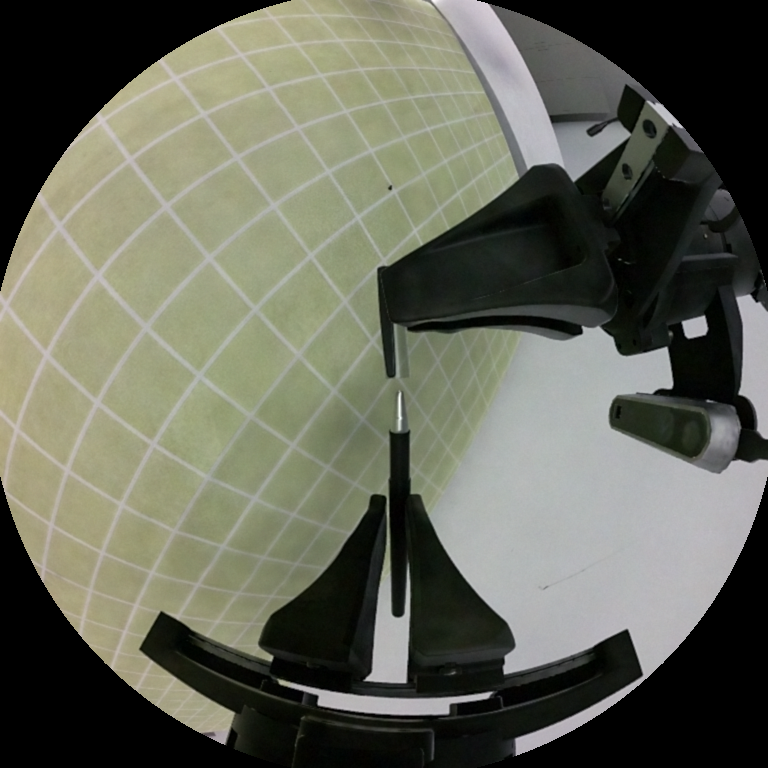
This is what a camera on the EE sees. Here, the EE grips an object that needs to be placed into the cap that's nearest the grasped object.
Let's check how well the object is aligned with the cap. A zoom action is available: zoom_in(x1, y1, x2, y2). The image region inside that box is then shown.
zoom_in(340, 350, 470, 480)
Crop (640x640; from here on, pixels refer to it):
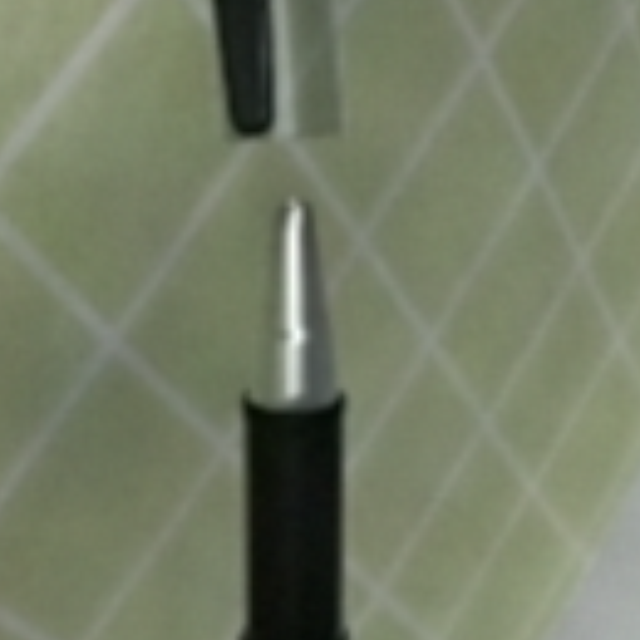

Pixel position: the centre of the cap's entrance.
(284, 139)

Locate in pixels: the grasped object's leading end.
(292, 202)

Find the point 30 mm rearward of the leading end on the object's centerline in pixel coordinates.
(293, 564)

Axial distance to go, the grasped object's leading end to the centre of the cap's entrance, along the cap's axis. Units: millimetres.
4.8 mm

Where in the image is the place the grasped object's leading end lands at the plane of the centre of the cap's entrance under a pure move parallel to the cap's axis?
(287, 139)

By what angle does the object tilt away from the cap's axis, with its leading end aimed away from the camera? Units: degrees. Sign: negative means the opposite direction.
-9

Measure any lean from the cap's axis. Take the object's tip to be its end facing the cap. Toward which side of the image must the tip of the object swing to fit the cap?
Left

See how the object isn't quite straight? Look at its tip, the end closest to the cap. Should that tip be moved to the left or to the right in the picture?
Left

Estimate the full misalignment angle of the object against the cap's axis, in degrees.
9 degrees
